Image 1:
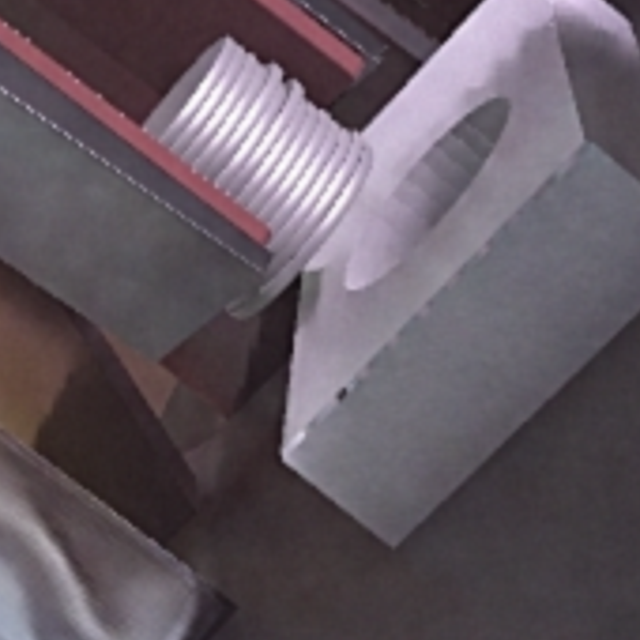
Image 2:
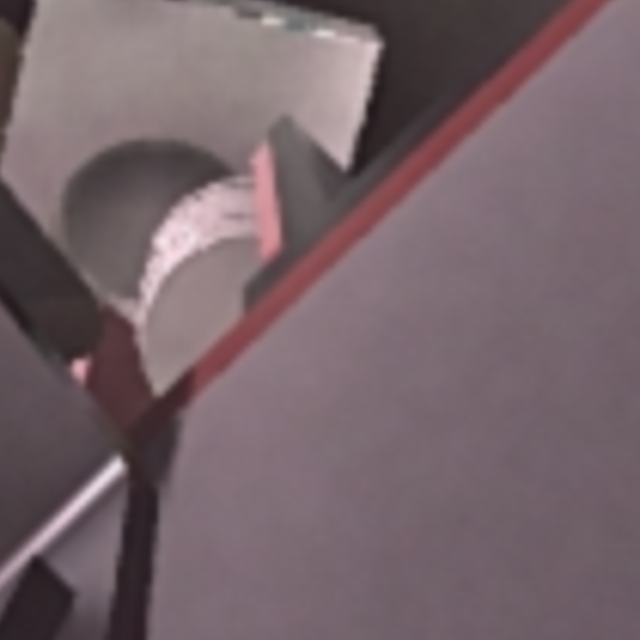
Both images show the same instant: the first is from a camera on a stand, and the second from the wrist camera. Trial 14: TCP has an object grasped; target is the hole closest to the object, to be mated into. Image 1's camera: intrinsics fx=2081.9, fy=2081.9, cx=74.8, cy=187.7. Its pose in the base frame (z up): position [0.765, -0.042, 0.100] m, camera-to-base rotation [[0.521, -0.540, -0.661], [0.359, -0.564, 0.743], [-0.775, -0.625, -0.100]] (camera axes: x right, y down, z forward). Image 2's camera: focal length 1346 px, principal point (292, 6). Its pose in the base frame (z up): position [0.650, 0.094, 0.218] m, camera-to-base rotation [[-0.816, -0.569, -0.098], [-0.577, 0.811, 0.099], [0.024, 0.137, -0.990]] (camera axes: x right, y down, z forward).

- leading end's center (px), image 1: (304, 232)
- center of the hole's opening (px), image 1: (426, 192)
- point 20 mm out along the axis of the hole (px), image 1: (290, 80)
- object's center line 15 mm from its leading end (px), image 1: (202, 152)
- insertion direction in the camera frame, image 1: [0.77, 0.62, 0.10]
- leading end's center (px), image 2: (246, 274)
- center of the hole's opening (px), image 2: (153, 238)
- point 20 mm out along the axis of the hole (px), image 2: (140, 290)
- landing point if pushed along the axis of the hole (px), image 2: (247, 256)
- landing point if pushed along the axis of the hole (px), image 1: (352, 271)
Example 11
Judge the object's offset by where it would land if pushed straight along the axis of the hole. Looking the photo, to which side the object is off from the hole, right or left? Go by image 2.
Right
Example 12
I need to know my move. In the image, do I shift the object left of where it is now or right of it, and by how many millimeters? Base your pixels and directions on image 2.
Left of it, 12.6 mm
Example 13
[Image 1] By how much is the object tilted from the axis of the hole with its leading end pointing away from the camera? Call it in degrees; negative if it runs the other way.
-0.5
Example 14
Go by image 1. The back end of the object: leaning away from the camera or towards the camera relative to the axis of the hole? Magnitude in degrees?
0.5° away
